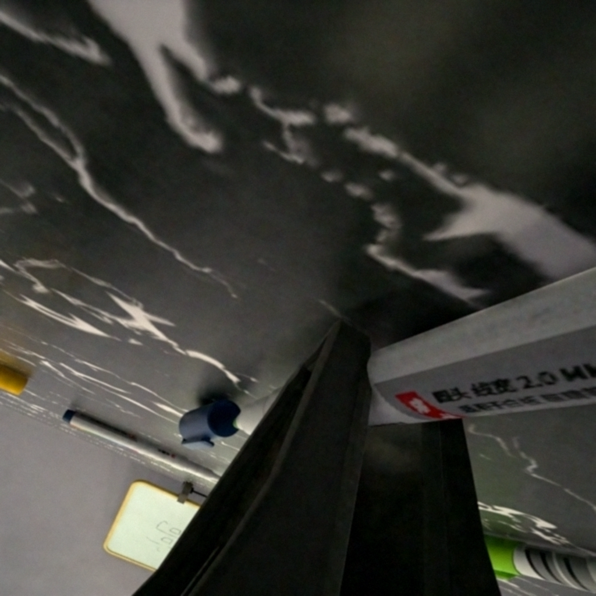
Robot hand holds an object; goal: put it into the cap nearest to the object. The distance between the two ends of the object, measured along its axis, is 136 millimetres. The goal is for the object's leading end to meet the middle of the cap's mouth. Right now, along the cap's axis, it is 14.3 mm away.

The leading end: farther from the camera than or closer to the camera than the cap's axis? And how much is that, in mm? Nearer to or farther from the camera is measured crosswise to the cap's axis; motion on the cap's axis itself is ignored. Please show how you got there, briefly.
Leading end at [235, 423], cap at [225, 418]
Gap along the axis ≈ 14.3 mm
Pushed straight in, it lands at [220, 426]
Its miss has a component of 5.9 px closer to the camera
Scale that way ≈ 3.37 px/mm
Offset = 5.9 / 3.37 = 1.8 mm
Answer: Closer, 1.8 mm
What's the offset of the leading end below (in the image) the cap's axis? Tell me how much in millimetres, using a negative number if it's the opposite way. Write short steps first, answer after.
Leading end at [235, 423], cap at [225, 418]
Gap along the axis ≈ 14.3 mm
Pushed straight in, it lands at [220, 426]
Its miss has a component of 7.1 px down in the image
Scale that way ≈ 3.51 px/mm
Offset = 7.1 / 3.51 = 2.0 mm
Answer: 2.0
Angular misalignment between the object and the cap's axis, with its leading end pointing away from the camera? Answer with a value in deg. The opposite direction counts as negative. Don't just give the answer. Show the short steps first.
If it were straight, the object would be seen about 17° from end-on
It's seen about 17° from end-on
Its back end leans 17 - 17 = 0°
Answer: 0
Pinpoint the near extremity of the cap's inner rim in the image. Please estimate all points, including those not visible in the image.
[209, 422]
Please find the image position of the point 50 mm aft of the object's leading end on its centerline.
[315, 404]
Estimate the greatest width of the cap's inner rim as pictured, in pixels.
33 px
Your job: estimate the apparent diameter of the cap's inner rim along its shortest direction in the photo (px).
31 px
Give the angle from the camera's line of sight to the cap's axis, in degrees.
16 degrees
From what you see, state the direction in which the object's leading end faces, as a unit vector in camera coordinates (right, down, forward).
[-0.39, 0.29, 0.87]
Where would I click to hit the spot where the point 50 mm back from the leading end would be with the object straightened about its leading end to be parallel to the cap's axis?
[318, 405]
